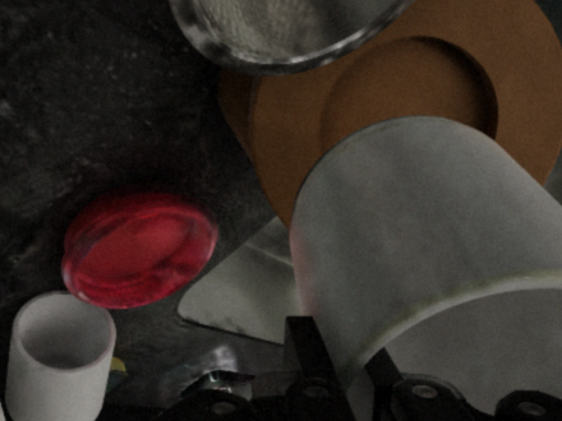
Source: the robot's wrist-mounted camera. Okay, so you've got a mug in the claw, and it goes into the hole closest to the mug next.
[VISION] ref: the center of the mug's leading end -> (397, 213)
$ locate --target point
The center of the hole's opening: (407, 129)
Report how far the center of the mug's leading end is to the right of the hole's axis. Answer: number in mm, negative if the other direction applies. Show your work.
Leading end at (397, 213), hole at (407, 129)
Gap along the axis ≈ 82.9 mm
Pushed straight in, it lands at (354, 155)
Its miss has a component of 50.3 px to the left
Scale that way ≈ 2.22 px/mm
Offset = 50.3 / 2.22 = 22.7 mm
So: -22.7

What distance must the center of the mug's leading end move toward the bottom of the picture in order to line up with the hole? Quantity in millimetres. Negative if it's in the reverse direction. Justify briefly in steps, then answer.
Leading end at (397, 213), hole at (407, 129)
Gap along the axis ≈ 82.9 mm
Pushed straight in, it lands at (354, 155)
Its miss has a component of 26.7 px toward the bottom of the picture
Scale that way ≈ 2.19 px/mm
Offset = 26.7 / 2.19 = 12.2 mm
So: -12.2

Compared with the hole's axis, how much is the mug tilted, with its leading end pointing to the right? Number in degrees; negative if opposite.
-2

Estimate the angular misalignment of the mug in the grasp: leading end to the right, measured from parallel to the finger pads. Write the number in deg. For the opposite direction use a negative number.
0

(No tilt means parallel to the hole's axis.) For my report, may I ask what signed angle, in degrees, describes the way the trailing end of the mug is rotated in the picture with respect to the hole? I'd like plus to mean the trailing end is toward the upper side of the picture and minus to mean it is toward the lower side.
-13°

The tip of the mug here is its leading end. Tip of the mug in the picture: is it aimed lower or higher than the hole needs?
higher

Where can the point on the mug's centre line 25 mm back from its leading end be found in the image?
(417, 255)

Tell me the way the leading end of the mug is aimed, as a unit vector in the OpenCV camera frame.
[-0.01, -0.58, 0.81]

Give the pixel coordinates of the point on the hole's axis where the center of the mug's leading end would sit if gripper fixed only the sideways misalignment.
(470, 179)
